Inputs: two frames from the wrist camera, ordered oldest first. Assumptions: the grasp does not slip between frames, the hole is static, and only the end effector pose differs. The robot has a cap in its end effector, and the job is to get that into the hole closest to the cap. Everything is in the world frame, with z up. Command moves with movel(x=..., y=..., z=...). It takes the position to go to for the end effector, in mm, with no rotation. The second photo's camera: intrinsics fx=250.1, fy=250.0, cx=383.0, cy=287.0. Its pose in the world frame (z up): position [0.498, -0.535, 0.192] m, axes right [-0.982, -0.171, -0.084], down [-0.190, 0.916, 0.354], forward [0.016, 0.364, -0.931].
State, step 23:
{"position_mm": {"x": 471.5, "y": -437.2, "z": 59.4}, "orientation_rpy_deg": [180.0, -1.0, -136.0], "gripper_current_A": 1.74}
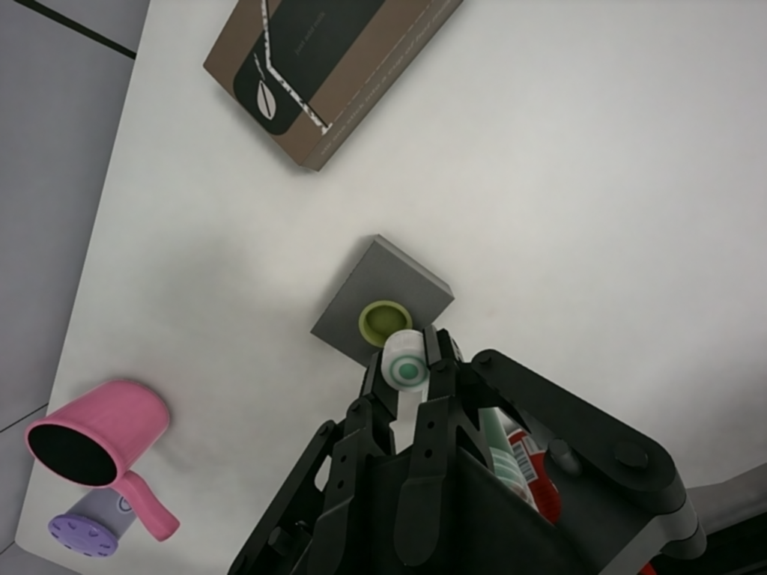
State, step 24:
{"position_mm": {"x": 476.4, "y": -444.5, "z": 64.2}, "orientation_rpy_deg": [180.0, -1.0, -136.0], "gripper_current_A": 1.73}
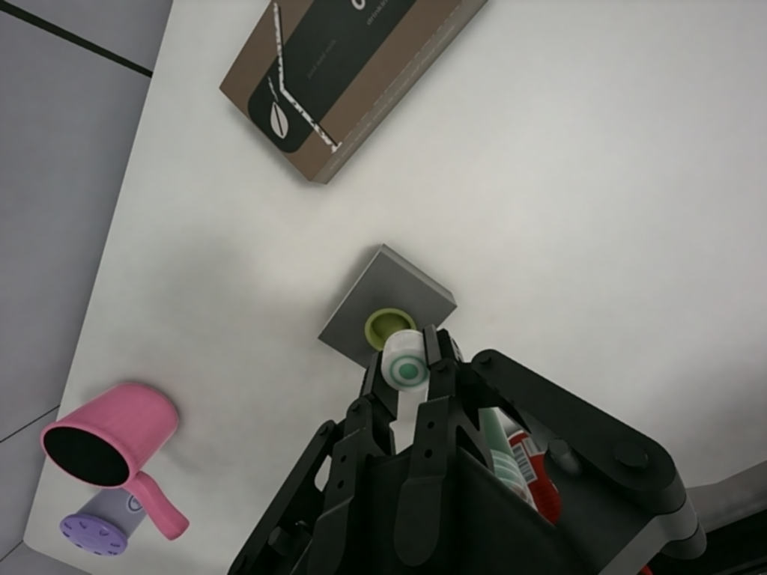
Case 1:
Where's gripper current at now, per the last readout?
1.73 A

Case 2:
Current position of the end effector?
{"x": 476.4, "y": -444.5, "z": 64.2}

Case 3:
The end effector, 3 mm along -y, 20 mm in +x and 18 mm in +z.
movel(x=496.4, y=-447.5, z=82.2)

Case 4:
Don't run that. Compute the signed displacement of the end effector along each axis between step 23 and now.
{"x": 4.9, "y": -7.3, "z": 4.8}
